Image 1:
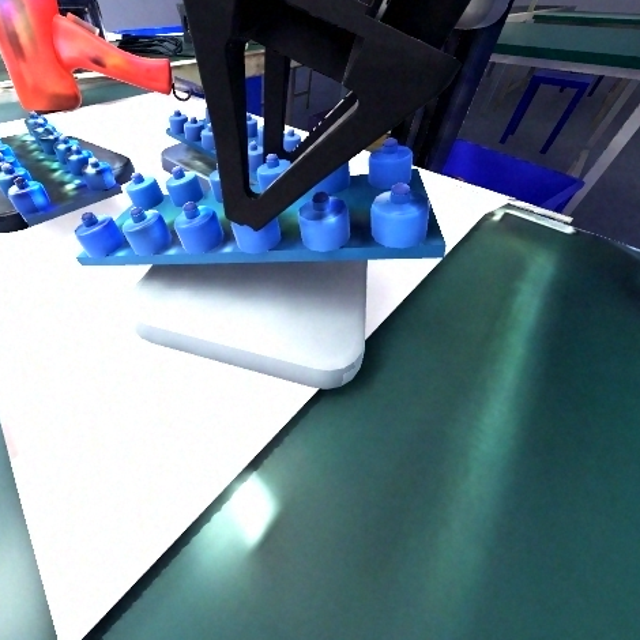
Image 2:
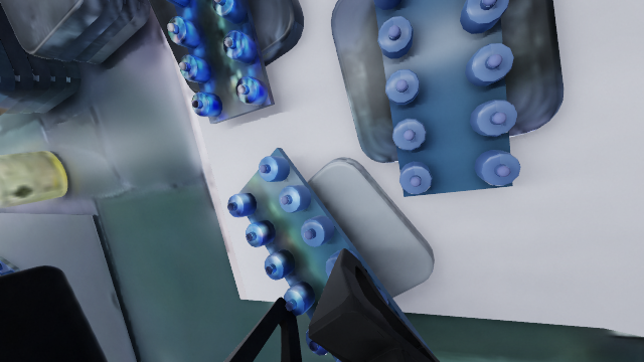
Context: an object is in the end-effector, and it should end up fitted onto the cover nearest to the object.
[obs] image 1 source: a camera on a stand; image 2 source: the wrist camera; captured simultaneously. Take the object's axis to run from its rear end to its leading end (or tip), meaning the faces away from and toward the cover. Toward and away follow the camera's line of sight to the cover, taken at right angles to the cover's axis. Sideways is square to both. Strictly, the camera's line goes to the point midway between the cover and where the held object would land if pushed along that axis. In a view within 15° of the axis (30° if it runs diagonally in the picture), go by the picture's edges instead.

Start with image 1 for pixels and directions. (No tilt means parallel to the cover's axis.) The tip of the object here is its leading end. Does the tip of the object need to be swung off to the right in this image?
No.
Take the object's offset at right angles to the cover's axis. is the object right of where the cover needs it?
no
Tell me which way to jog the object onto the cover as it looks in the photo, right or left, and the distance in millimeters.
Right, 8.5 millimeters
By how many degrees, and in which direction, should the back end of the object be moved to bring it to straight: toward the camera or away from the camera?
4°, toward the camera
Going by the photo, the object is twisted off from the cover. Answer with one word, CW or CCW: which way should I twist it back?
CW
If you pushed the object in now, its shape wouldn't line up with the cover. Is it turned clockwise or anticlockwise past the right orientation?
It's turned anticlockwise past it.
